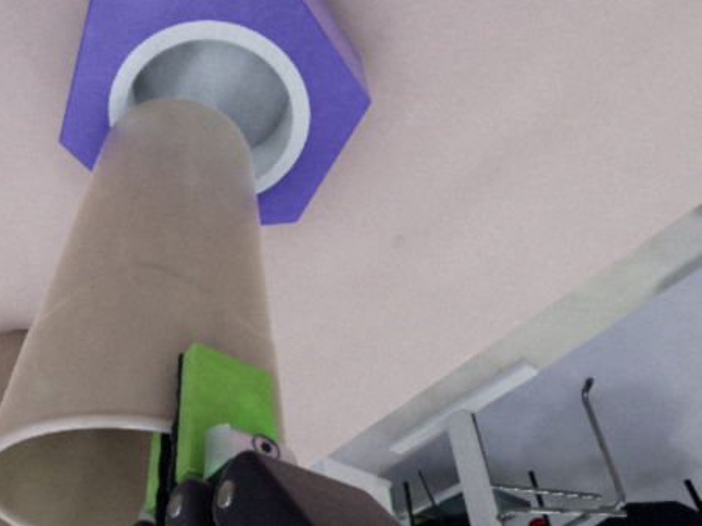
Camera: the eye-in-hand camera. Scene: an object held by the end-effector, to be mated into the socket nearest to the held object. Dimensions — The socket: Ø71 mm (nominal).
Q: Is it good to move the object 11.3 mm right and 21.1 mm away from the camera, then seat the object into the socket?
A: No. That move goes the wrong way. Move the object 11.3 mm right and 21.1 mm toward the camera. Then slide it straight in.
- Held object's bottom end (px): (177, 164)
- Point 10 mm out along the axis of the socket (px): (207, 136)
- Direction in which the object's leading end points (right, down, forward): [0.05, -0.77, 0.64]
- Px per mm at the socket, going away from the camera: 2.1
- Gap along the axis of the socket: 1.2 mm
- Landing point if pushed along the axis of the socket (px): (177, 162)
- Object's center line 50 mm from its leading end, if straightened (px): (167, 237)
